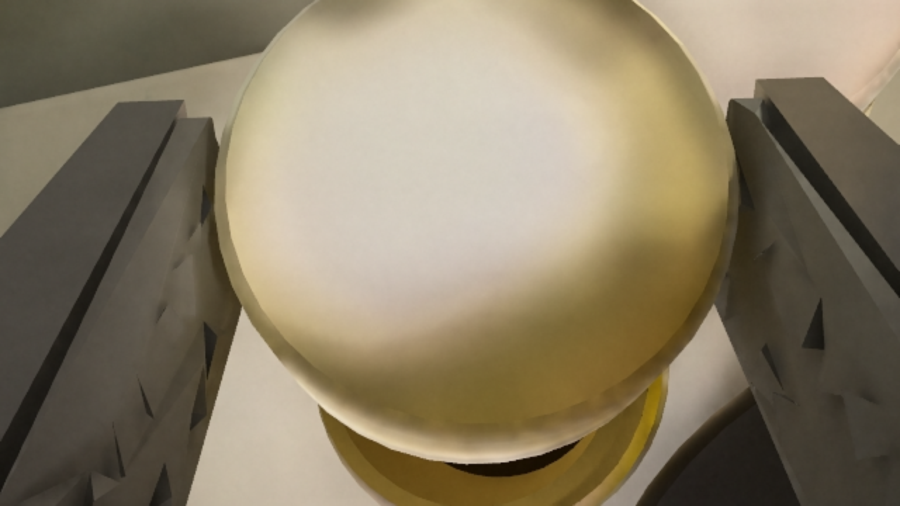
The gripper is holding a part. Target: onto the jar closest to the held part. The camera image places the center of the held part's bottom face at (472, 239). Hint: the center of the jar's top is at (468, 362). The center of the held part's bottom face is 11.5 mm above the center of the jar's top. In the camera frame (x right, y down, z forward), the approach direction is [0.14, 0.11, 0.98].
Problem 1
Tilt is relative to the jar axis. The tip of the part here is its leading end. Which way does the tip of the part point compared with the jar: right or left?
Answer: Left
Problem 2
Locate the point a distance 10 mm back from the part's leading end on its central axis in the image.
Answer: (475, 194)
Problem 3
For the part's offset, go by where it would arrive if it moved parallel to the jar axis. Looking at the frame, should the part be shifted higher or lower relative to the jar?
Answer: Lower
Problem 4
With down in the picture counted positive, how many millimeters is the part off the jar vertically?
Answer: -8.7 mm
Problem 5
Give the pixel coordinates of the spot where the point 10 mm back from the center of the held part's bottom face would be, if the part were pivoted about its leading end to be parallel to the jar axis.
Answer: (453, 219)
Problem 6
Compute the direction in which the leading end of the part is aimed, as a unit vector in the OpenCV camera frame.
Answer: [0.01, 0.27, 0.96]
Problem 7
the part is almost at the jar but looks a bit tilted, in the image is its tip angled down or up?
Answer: its tip is angled down.
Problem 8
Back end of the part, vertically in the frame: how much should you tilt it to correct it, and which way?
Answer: 9°, down
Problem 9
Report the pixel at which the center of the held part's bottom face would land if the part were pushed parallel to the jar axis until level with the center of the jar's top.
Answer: (489, 256)
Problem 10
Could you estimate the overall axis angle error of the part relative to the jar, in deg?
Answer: 12°
